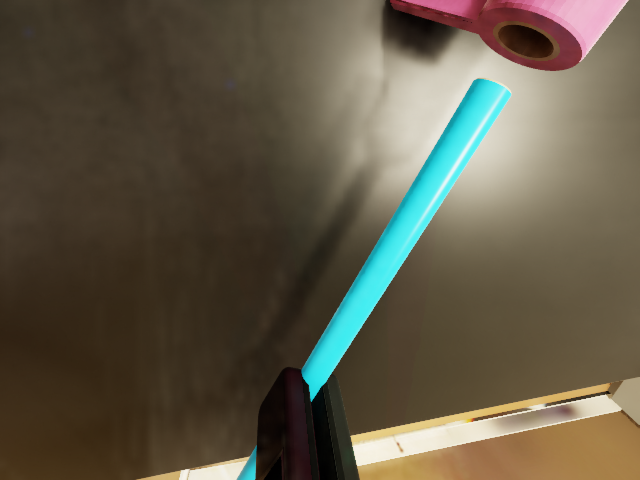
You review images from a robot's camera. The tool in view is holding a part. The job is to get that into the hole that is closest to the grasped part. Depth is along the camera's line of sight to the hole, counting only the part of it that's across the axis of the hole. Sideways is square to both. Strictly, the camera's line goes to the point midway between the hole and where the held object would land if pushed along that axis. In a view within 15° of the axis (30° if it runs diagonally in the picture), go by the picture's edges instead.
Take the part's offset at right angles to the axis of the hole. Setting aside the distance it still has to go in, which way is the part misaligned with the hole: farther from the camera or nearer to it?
Nearer
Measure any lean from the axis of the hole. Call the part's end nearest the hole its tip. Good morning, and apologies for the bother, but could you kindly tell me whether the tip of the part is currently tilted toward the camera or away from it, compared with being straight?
Away
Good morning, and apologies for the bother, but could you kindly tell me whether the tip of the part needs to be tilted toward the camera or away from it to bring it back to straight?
Toward
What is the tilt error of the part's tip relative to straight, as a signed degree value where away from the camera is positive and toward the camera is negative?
+2°
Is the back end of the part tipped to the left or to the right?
right
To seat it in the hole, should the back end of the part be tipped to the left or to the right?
left
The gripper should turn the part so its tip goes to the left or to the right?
So the tip goes to the right.
